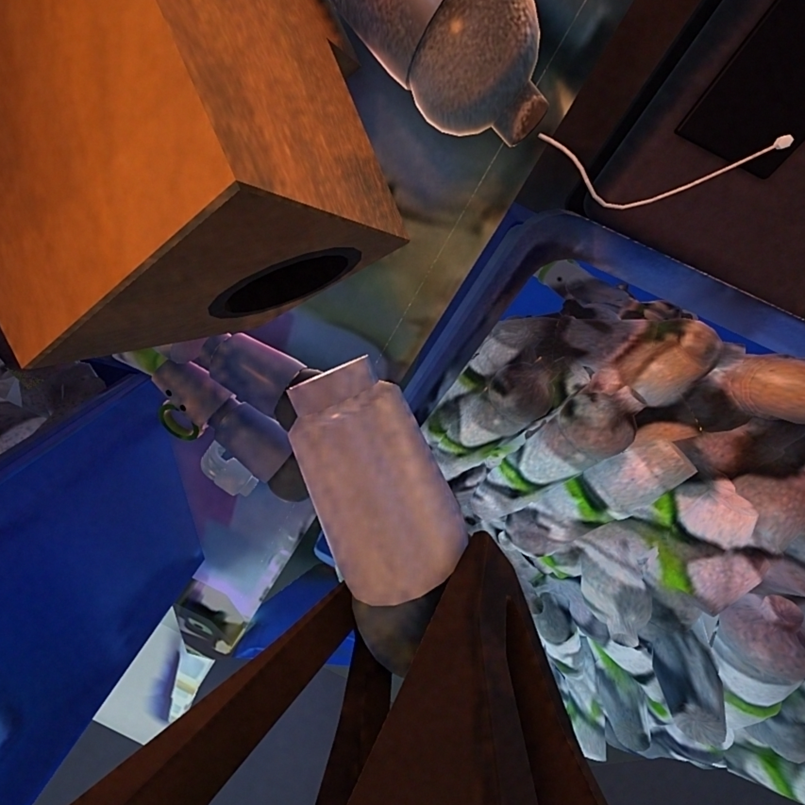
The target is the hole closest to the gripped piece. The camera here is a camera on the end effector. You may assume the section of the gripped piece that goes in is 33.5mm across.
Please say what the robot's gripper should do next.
Move the gripped piece 6.6 mm away from the viewer. Then slide it straight in.
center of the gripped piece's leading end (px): [327, 372]
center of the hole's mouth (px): [289, 286]
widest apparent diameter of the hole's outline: 132 px
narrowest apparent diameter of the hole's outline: 34 px
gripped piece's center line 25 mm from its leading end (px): [367, 462]
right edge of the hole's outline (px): [349, 262]
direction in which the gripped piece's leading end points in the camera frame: [-0.39, -0.92, -0.07]
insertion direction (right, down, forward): [-0.40, -0.92, -0.07]
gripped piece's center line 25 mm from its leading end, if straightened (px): [367, 462]
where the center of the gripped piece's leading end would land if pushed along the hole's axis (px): [286, 279]
